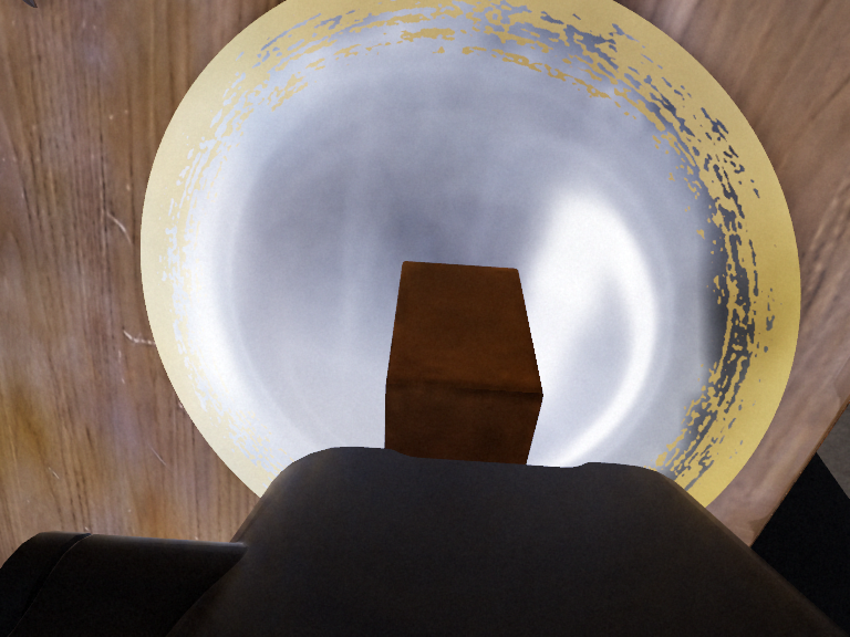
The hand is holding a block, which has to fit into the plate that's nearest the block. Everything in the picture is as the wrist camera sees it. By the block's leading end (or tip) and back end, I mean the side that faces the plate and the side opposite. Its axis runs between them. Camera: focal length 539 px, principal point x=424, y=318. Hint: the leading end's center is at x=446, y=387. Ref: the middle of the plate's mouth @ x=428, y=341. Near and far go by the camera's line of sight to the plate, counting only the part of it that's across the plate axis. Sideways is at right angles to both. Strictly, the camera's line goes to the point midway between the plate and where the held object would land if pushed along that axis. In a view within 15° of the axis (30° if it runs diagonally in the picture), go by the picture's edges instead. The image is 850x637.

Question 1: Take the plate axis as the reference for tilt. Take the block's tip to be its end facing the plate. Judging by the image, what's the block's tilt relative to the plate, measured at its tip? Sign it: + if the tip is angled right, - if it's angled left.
-15°

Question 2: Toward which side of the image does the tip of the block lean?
Left

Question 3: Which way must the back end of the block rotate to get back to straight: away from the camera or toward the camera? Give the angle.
Toward the camera, 8°
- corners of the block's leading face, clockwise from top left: x=402, y=258, x=518, y=266, x=479, y=480, x=394, y=475
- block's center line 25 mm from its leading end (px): x=446, y=443
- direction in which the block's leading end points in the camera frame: [0.04, -0.59, 0.81]
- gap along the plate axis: 29.9 mm
